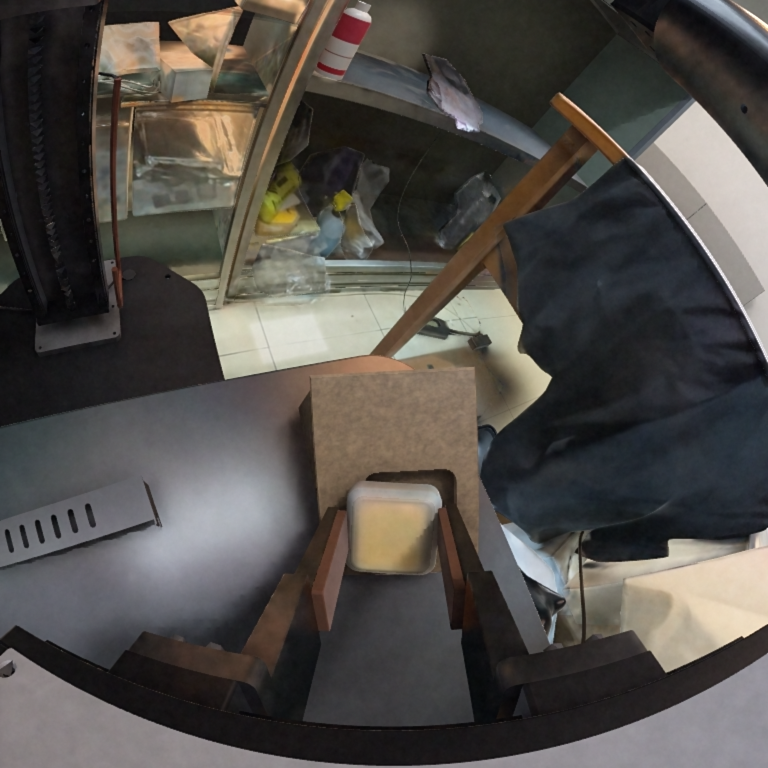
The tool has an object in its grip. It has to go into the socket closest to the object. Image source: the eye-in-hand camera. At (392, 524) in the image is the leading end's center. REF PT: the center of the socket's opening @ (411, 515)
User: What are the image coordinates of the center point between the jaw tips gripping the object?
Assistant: (392, 527)
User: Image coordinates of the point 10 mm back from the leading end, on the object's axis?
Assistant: (392, 533)
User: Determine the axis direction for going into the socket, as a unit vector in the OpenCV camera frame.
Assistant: [0.04, 0.01, 1.00]
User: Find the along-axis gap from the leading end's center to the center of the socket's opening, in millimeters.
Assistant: 1
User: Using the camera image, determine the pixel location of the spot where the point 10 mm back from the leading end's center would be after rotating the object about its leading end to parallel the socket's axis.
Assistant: (392, 533)
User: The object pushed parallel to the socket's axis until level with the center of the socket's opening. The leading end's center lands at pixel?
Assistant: (392, 522)
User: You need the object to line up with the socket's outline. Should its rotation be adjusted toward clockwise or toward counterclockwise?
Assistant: It should be adjusted toward counterclockwise.
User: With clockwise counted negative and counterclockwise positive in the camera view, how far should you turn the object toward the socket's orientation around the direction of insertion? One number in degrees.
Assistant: +6°
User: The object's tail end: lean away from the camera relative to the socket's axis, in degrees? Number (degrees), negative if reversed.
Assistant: 0
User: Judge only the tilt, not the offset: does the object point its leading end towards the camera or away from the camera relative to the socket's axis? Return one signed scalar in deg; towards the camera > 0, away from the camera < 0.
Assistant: 0
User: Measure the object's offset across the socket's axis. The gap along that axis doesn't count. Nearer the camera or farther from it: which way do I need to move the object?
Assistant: Nearer the camera.
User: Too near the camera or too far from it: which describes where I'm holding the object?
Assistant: Too far from it.
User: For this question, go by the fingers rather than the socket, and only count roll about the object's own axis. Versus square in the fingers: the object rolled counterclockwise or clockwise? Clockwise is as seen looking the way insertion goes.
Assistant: clockwise
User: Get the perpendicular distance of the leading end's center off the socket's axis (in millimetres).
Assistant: 8
